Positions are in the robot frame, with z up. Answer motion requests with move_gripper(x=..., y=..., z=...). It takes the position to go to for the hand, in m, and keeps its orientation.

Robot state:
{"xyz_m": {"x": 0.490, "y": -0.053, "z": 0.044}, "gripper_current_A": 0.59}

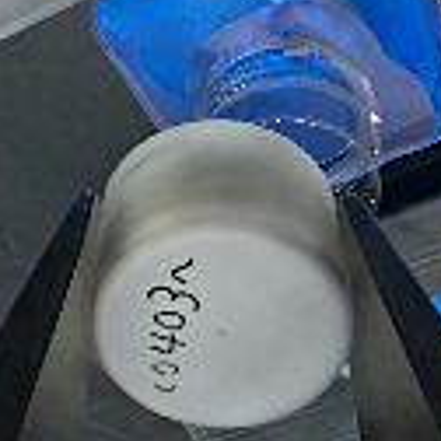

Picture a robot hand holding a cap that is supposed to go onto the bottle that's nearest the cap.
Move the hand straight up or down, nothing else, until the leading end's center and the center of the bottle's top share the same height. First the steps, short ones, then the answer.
Now at {"x": 0.490, "y": -0.053, "z": 0.044}
Move by {"x": 0.000, "y": 0.000, "z": -0.007}
x: 0.490 + 0.000 = 0.490
y: -0.053 + 0.000 = -0.053
z: 0.044 - 0.007 = 0.037
Final answer: move_gripper(x=0.490, y=-0.053, z=0.037)
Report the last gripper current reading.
0.59 A
